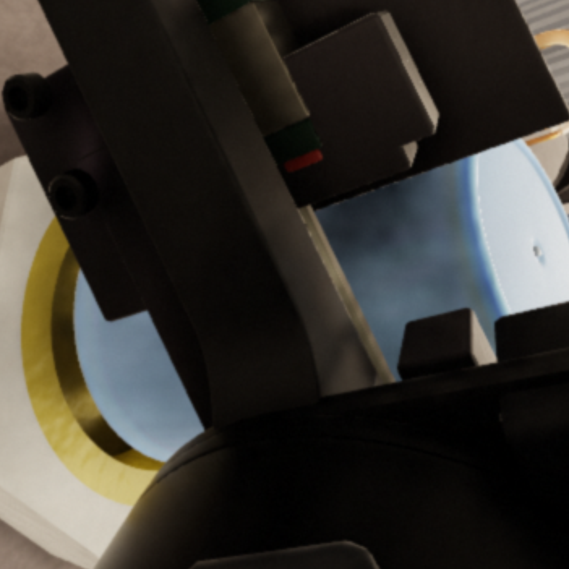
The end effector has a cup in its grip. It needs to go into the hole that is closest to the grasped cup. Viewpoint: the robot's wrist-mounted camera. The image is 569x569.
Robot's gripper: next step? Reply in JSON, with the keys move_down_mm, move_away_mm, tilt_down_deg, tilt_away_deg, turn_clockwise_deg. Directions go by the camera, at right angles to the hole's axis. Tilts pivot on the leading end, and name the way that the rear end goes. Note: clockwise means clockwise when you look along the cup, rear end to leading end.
{"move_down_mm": 0.9, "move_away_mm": 0.0, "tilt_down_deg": 1, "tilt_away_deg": 0, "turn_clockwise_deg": 0}
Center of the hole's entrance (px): [174, 311]
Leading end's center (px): [191, 306]
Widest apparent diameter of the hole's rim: 290 px
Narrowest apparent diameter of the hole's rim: 212 px
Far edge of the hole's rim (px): [263, 300]

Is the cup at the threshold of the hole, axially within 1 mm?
No
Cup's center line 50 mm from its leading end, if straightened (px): [315, 291]
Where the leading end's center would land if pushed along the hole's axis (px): [174, 308]
